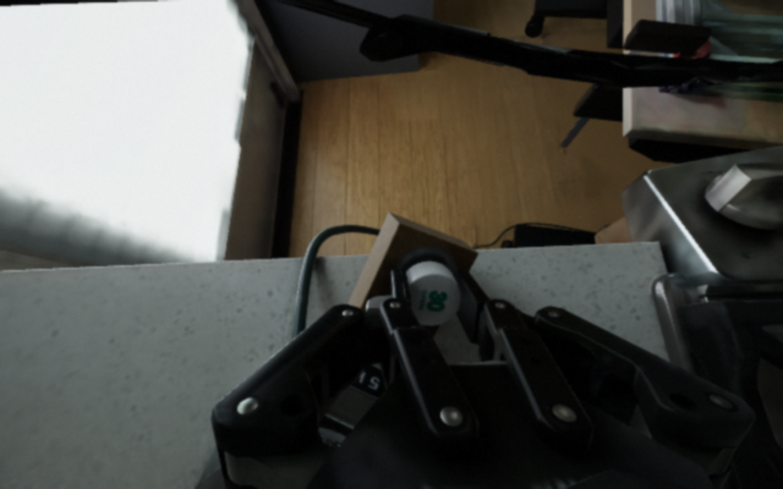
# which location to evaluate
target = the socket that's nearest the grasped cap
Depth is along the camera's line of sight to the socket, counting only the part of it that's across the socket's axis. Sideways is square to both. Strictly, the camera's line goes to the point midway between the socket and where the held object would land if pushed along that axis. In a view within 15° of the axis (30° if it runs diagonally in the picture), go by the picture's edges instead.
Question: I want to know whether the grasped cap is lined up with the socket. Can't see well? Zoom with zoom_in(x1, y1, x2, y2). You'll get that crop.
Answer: zoom_in(340, 230, 470, 360)
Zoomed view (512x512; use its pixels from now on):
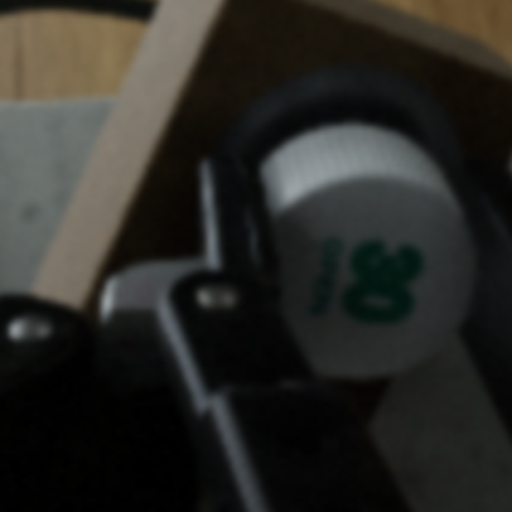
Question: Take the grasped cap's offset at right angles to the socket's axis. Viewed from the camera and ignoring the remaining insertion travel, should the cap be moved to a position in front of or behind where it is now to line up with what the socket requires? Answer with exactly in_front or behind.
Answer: in_front
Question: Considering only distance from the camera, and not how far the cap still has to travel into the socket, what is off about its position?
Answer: It is too far from the camera
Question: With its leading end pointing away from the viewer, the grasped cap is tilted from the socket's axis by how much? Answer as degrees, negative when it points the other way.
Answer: +10
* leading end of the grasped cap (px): [345, 224]
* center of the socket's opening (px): [332, 197]
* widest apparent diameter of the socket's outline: 230 px
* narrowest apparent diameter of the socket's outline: 189 px
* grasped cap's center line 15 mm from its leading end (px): [363, 277]
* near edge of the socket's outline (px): [272, 118]
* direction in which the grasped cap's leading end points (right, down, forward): [-0.04, -0.32, 0.95]
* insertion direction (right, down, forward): [-0.26, -0.36, 0.89]
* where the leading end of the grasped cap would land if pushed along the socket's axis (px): [333, 209]
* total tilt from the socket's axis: 13°
